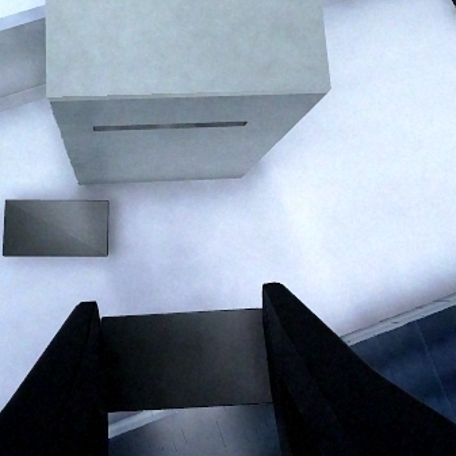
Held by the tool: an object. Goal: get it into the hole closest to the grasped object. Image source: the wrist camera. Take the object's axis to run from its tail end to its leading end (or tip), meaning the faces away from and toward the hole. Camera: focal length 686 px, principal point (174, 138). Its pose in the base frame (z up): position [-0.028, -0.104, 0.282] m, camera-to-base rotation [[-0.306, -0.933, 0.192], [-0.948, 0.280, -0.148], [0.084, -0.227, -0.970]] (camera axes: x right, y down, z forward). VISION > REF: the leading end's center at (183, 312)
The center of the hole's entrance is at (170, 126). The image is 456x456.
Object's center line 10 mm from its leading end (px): (186, 374)
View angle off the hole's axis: 76 degrees
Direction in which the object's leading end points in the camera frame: [-0.06, -0.97, 0.24]
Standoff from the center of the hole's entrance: 34.2 mm
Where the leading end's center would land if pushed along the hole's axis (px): (172, 117)
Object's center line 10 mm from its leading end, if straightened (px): (186, 374)

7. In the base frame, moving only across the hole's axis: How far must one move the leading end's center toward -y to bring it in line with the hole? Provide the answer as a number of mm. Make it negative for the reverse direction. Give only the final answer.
0.1

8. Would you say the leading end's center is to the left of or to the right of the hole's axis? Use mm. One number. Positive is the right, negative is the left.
0.4

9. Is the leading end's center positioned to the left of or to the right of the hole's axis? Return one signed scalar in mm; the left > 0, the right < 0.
-0.4

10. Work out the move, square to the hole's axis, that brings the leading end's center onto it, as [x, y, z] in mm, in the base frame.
[0.0, -0.1, -6.2]

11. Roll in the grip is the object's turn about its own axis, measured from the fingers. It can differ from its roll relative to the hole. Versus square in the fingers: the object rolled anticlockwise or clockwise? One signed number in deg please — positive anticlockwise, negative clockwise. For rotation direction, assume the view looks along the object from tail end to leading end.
1

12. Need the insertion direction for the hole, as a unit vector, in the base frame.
[0.97, -0.25, 0.00]

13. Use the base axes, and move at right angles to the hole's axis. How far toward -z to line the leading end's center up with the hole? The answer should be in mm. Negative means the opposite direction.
6.2

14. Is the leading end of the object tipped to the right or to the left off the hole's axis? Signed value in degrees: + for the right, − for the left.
0

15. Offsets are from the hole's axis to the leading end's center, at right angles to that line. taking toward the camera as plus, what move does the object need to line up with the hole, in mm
-6.2 mm

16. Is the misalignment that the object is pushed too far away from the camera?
No

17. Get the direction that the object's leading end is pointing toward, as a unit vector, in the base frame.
[0.97, -0.25, -0.01]

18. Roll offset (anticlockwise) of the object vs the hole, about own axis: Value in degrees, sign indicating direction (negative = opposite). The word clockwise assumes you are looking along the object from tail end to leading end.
5

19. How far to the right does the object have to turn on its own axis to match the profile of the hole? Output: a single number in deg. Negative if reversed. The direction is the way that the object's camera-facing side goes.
5
